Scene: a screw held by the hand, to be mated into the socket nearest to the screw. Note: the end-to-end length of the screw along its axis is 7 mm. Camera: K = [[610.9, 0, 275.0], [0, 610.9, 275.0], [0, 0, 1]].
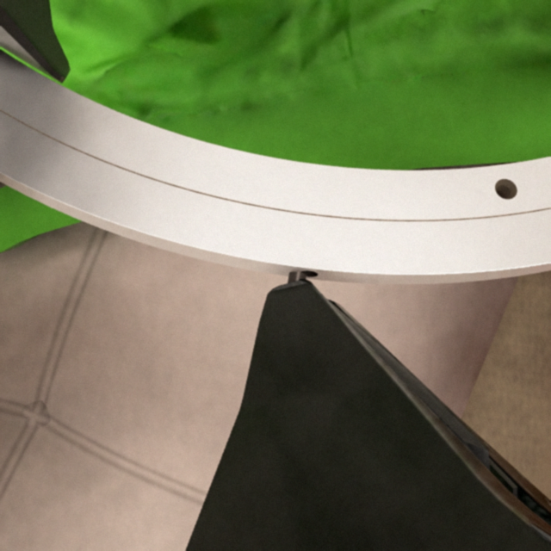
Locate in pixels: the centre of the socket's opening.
(308, 273)

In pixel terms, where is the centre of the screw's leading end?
(297, 274)

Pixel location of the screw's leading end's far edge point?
(297, 277)

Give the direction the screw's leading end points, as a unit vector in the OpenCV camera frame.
[0.13, -0.94, 0.32]

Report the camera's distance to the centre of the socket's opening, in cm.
14.7 cm

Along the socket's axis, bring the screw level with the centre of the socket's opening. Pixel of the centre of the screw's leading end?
(298, 269)

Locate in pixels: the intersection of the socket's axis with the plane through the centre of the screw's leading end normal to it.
(308, 278)

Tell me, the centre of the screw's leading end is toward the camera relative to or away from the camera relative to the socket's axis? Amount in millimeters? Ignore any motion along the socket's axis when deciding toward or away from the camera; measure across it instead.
2.2 mm toward

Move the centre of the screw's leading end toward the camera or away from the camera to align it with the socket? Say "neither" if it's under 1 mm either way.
away

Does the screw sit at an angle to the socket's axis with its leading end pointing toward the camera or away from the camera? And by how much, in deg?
0°
